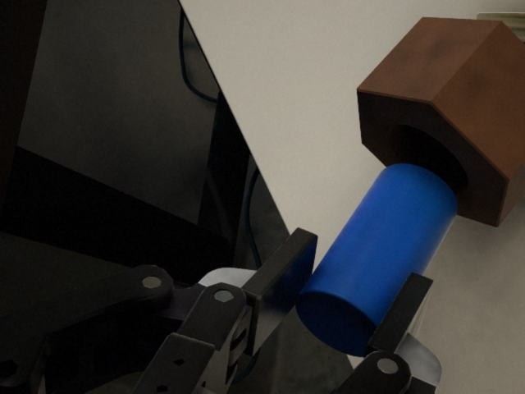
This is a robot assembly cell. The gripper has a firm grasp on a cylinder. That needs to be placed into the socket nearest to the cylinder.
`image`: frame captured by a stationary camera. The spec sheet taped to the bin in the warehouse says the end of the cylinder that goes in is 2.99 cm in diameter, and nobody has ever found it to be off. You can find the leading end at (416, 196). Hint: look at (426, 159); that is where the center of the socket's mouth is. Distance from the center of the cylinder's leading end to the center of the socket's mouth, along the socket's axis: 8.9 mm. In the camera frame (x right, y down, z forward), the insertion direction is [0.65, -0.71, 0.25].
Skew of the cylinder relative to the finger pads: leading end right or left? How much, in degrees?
Right, 2 degrees
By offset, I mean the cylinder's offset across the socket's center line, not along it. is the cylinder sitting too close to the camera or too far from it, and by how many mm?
too far from the camera, 8.8 mm
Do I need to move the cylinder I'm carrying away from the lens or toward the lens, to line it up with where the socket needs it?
I need to move it toward the lens.
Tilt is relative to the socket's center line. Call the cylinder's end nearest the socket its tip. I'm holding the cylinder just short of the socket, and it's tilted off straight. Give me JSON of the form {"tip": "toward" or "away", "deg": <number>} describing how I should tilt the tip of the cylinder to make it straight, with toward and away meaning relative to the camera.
{"tip": "toward", "deg": 19}
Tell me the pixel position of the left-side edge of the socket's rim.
(389, 129)
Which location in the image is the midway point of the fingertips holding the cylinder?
(358, 277)
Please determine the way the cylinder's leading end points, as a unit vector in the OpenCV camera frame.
[0.51, -0.66, 0.56]
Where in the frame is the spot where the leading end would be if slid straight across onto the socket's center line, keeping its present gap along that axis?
(410, 178)
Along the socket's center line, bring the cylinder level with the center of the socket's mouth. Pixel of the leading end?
(431, 178)
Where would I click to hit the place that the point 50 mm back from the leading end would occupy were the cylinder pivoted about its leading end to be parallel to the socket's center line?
(324, 304)
